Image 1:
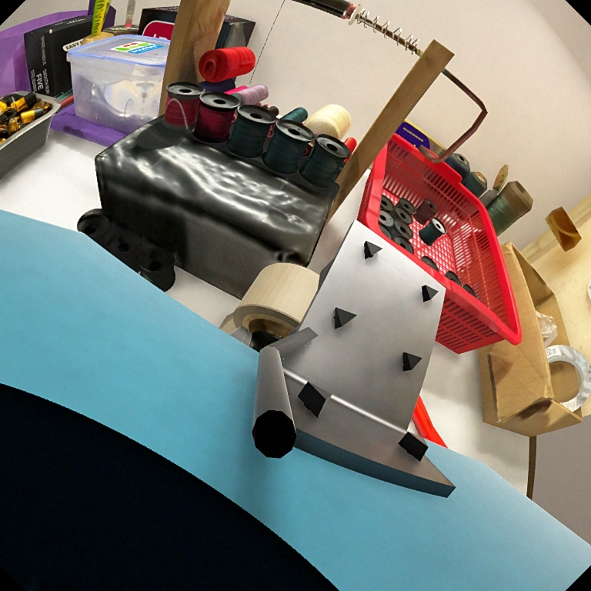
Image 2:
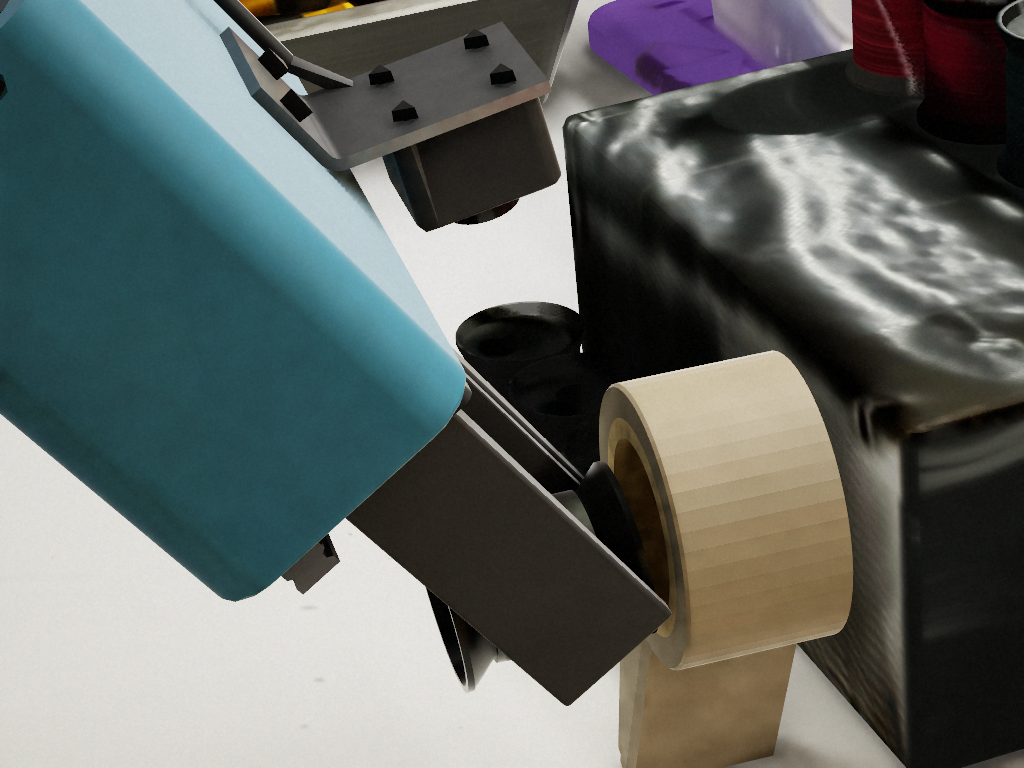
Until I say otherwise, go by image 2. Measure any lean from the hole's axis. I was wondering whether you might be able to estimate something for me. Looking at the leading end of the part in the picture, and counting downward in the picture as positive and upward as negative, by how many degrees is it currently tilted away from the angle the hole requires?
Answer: -5°
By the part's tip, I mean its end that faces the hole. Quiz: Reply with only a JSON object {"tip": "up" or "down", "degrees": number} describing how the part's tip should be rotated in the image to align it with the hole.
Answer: {"tip": "down", "degrees": 5}
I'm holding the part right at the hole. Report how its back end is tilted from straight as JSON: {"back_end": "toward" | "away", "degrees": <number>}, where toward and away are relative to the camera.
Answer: {"back_end": "away", "degrees": 3}
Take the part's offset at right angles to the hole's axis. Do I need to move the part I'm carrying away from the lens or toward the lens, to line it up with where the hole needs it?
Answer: I need to move it away from the lens.
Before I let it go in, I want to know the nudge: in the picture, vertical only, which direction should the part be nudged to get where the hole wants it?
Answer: Up
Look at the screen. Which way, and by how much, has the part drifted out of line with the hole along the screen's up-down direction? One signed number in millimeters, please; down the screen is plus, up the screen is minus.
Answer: +2.7 mm
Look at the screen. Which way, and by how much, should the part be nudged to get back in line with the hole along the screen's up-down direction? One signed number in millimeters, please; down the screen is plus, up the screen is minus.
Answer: -2.7 mm
